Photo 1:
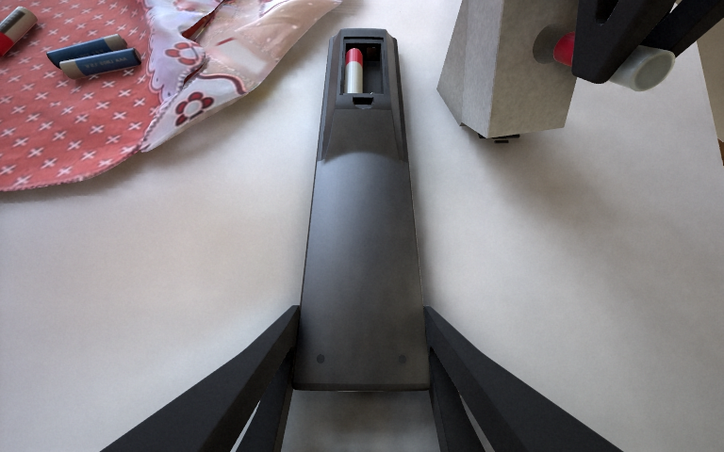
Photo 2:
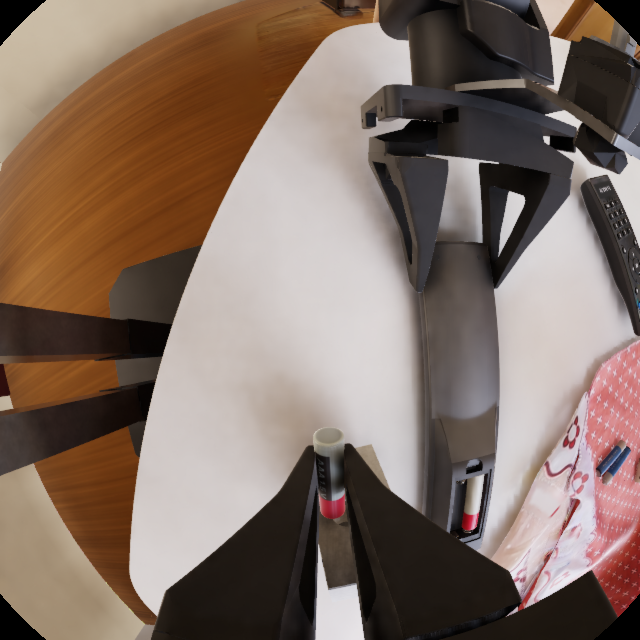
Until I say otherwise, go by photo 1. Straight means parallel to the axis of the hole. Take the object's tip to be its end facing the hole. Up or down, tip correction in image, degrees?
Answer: Down 9.0°
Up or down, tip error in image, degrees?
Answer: Up 9.0°
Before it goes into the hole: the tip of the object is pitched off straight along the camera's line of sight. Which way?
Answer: Away from the lens
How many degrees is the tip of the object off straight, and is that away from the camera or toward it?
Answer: 1.5°, away from the camera
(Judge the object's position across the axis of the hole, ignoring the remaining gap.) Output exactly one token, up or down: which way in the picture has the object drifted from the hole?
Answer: down
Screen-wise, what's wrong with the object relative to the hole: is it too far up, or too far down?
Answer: It's too far down on the screen.
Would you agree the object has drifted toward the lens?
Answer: No
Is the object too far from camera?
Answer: Yes
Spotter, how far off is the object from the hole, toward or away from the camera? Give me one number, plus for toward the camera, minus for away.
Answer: -6 mm
